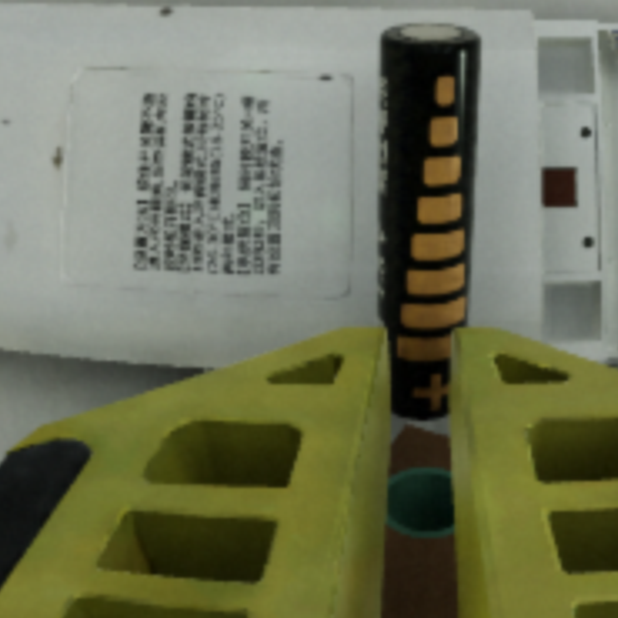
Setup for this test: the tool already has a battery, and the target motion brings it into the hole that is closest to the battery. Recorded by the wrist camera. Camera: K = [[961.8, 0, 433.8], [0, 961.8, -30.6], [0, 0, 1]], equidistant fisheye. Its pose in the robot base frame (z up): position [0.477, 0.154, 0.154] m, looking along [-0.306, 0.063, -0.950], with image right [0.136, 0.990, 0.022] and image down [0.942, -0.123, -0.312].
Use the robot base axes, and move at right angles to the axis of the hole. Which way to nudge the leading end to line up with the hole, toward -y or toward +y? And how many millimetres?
+y, 1.1 mm

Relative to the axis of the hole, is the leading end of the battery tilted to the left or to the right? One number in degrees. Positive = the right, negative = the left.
-0.8

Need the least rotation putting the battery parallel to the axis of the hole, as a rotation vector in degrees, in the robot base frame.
[1, 4, 1]

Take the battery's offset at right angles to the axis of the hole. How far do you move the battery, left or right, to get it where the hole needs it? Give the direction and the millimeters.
0.9 mm right

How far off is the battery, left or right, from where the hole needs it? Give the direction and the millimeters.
0.9 mm left

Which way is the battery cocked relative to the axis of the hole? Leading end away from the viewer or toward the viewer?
Toward

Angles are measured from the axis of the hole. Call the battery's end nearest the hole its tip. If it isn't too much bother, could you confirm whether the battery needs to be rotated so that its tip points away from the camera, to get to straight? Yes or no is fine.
Yes

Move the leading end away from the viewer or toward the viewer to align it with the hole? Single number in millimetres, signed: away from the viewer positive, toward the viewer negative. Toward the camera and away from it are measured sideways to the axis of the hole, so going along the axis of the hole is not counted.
2.9

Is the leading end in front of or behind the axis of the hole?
In front

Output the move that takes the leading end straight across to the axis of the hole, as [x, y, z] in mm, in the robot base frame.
[-1.4, 1.1, -2.4]

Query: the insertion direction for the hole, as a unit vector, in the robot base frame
[0.84, -0.12, -0.53]
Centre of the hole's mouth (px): (427, 501)
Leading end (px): (420, 405)
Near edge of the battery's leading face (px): (420, 430)
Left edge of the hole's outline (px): (383, 500)
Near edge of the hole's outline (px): (426, 531)
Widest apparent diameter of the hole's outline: 86 px
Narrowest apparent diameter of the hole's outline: 58 px
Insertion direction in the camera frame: [-0.01, 0.97, 0.24]
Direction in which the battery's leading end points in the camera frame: [-0.03, 0.98, 0.17]
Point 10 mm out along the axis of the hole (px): (427, 446)
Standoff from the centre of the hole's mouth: 19.3 mm
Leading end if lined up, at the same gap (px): (428, 389)
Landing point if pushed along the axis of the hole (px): (419, 516)
